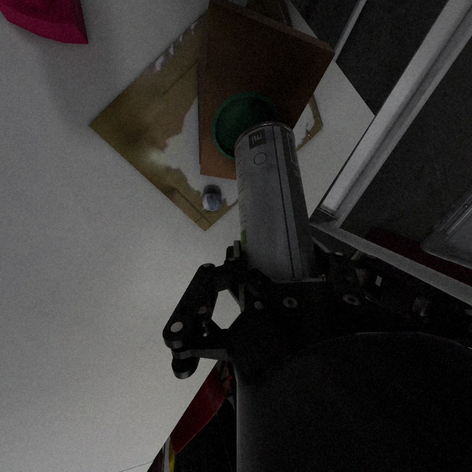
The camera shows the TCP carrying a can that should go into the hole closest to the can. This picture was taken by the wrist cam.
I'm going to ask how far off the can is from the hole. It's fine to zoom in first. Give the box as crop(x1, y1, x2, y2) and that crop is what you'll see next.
crop(150, 10, 420, 280)
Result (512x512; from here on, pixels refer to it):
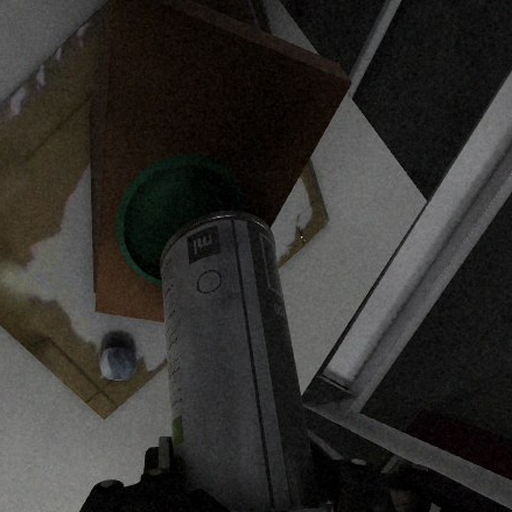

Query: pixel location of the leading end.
(215, 263)

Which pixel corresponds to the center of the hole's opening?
(181, 233)

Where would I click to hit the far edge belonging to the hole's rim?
(189, 281)

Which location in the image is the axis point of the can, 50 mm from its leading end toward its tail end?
(224, 339)

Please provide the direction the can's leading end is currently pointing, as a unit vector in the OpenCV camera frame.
[-0.06, -0.97, 0.24]

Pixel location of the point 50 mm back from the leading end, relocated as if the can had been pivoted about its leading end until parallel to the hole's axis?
(226, 329)

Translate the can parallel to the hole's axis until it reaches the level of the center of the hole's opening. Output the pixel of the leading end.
(212, 245)

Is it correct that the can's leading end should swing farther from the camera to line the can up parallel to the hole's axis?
Yes

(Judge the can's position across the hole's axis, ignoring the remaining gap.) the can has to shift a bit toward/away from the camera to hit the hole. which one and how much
toward, 11.9 mm

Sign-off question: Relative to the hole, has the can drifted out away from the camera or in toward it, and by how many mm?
Out away from the camera, 11.9 mm

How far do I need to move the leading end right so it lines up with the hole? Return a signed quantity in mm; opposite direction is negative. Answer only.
-17.4

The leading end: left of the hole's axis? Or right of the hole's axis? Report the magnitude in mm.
Right, 17.4 mm

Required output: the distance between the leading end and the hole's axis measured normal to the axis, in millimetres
21.1 mm
